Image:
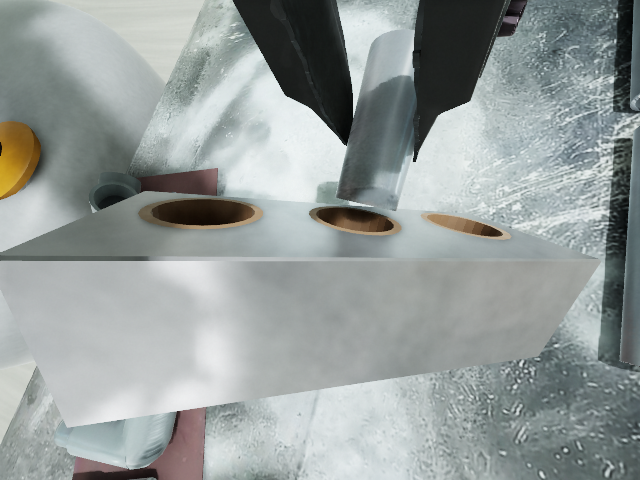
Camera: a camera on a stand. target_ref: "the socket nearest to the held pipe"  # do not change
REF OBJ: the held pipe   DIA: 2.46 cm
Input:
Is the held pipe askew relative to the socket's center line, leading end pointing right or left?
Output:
left
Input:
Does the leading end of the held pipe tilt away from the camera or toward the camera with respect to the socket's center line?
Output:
toward
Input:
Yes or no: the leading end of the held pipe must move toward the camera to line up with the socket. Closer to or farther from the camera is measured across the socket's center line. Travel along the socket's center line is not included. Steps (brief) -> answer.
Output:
Leading end at (365, 204), socket at (354, 218)
Gap along the axis ≈ 2.9 mm
Pushed straight in, it lands at (363, 211)
Its miss has a component of 8.5 px away from the camera
Scale that way ≈ 0.64 px/mm
Offset = 8.5 / 0.64 = 13.3 mm
Answer: yes
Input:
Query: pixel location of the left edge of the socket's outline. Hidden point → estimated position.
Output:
(316, 211)
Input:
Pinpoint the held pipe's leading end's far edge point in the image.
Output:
(364, 203)
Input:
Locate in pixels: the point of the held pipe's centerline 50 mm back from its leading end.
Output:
(401, 65)
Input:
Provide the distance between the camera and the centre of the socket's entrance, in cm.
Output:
8.1 cm
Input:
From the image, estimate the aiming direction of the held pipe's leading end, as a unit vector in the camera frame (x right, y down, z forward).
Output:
[-0.22, 0.95, 0.21]
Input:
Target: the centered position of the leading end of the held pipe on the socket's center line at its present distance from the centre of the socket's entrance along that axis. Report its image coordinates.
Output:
(356, 210)
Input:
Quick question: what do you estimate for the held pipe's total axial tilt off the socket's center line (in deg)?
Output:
11 degrees
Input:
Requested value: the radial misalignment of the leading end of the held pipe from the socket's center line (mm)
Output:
13.6 mm
